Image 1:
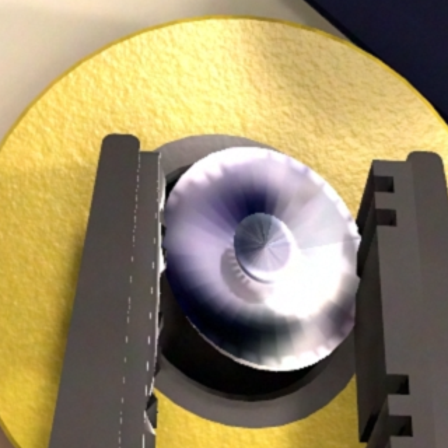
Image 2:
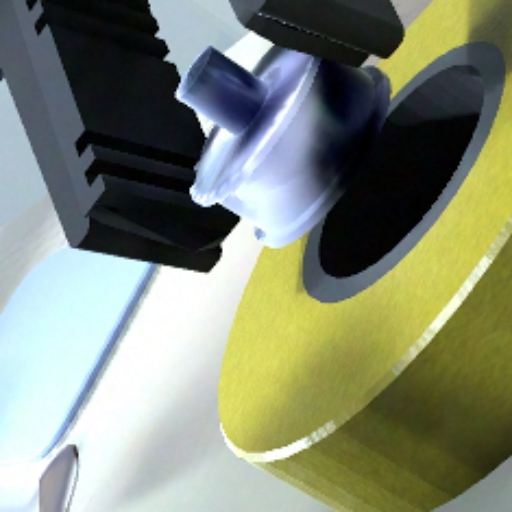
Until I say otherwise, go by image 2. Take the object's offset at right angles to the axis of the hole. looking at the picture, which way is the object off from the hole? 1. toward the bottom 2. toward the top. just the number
1
